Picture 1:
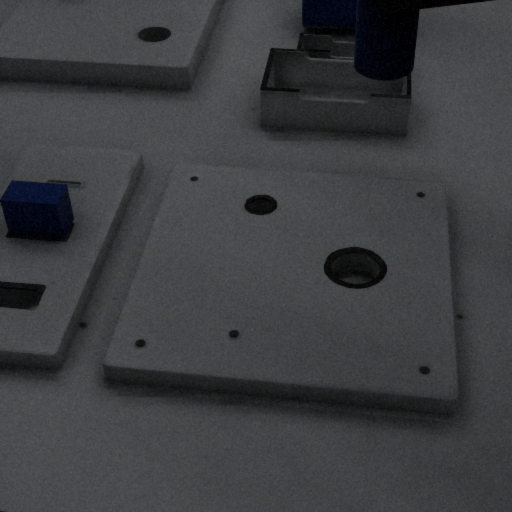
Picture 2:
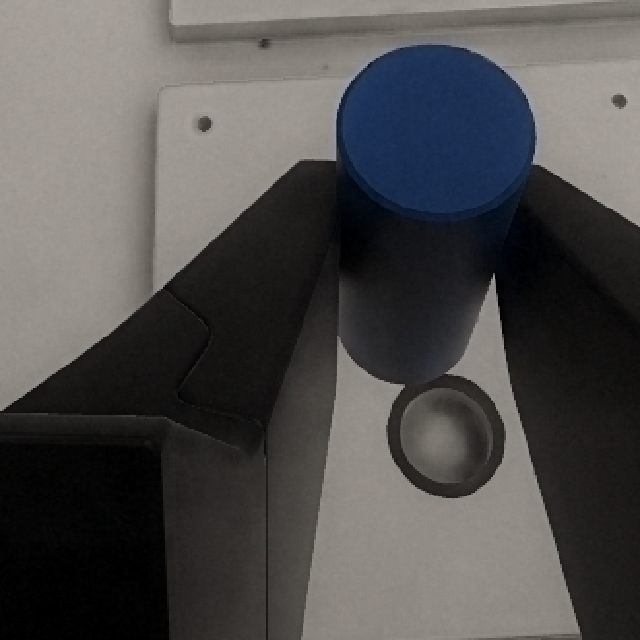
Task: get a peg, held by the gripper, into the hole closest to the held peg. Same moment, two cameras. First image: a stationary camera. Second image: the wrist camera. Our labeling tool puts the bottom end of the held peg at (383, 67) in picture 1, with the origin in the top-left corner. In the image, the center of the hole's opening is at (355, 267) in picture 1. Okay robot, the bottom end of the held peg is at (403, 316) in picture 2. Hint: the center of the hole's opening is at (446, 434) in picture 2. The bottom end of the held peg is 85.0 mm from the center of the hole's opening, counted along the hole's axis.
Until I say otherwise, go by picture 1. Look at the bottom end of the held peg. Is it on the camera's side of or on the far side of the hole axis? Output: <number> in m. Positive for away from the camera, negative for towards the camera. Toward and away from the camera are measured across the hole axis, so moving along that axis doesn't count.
-0.012

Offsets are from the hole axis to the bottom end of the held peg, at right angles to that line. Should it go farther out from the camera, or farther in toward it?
Farther out from the camera, 12 mm.

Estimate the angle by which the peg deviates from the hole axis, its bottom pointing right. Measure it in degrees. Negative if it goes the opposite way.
+1
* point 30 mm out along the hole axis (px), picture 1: (361, 199)
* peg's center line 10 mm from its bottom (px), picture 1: (386, 33)
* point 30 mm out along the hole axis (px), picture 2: (461, 396)
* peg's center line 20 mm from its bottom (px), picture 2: (413, 256)
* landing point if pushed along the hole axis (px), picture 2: (381, 452)
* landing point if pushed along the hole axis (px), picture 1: (361, 291)

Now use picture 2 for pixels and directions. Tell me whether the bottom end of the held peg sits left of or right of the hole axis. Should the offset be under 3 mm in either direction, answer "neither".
left

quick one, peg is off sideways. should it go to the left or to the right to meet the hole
to the right

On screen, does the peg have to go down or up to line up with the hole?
Up

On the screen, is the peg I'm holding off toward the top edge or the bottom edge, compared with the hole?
bottom
